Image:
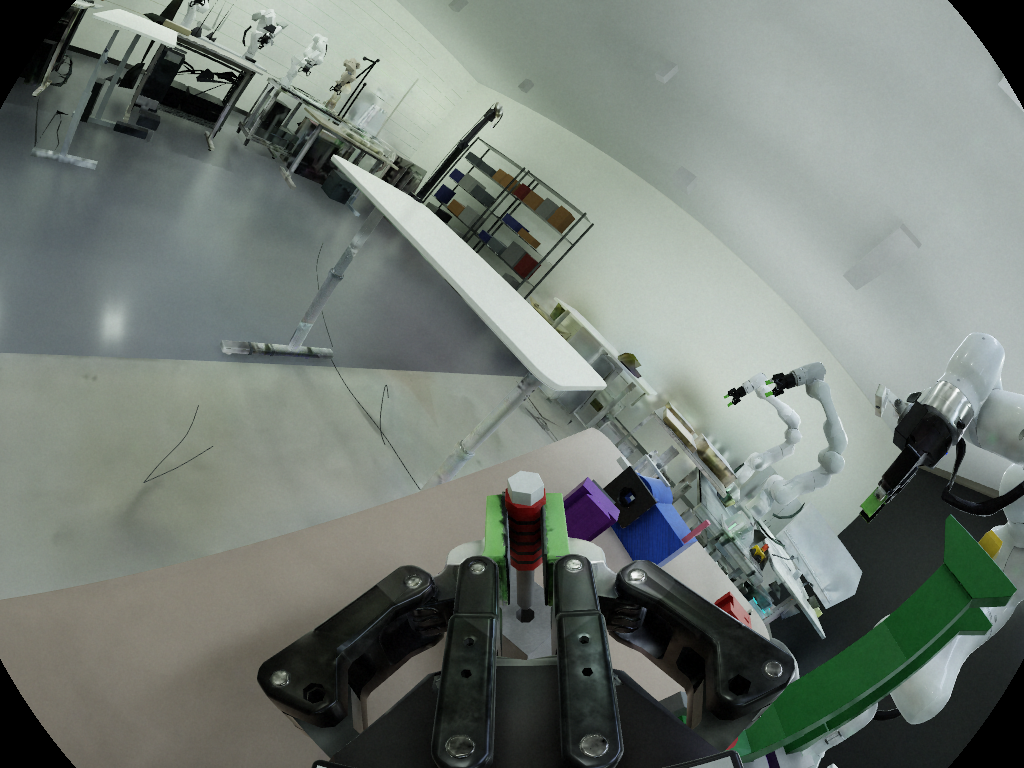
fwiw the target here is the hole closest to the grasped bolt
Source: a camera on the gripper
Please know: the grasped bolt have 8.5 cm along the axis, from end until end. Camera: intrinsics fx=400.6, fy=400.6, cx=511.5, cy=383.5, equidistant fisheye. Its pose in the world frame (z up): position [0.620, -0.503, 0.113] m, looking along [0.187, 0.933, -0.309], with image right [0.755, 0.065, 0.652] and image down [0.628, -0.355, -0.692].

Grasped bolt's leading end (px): (525, 606)
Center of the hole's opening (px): (525, 614)
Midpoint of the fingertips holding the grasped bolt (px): (524, 513)
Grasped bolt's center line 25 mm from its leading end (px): (525, 578)
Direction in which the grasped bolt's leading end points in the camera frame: [0.02, 0.89, 0.45]
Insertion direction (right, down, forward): [0.00, 0.87, 0.48]
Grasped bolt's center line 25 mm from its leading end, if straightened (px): (526, 580)
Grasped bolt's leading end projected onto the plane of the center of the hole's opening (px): (524, 611)
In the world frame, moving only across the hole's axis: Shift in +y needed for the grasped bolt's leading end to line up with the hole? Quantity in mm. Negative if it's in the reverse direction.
-2
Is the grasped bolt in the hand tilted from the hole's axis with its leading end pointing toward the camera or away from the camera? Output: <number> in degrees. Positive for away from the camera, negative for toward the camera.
-2.4
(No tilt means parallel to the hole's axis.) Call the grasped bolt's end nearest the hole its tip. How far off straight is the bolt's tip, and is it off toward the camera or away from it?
2.4°, toward the camera
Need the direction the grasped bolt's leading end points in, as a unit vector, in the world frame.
[0.66, 0.10, -0.74]
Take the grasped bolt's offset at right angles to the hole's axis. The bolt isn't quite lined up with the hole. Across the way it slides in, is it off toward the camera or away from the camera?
away
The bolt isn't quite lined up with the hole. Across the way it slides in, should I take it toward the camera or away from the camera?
toward
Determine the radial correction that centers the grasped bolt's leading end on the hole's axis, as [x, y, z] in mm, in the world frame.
[0.4, -2.3, -0.1]
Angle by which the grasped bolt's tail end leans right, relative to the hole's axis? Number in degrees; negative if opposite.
-1.3
